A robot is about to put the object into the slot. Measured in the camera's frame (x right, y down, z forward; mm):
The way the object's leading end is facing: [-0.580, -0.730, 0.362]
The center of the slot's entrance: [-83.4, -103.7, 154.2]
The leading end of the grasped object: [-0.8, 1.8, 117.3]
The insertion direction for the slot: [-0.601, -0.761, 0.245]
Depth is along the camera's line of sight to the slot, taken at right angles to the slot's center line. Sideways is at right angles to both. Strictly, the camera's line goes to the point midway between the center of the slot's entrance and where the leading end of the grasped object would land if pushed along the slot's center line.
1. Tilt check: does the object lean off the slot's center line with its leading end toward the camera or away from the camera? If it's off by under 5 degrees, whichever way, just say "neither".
away
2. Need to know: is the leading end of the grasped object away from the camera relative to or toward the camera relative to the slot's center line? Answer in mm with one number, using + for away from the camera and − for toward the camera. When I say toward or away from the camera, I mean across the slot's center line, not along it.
-3.0
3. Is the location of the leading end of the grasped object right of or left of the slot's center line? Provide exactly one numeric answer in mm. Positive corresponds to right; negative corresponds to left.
-0.6
